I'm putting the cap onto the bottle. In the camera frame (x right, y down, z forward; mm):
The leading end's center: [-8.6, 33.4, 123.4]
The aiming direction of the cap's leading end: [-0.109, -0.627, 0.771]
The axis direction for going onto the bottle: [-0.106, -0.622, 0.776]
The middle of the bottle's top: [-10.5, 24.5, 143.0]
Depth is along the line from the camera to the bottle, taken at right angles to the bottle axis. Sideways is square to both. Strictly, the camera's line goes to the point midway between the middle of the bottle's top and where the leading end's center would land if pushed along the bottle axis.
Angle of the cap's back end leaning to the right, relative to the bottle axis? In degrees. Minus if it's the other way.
0

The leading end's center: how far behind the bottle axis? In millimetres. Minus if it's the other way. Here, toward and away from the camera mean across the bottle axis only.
-5.3

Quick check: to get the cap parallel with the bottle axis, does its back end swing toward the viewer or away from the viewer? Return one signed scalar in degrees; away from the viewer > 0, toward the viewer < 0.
0

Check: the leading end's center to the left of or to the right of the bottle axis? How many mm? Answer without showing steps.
Left, 0.3 mm
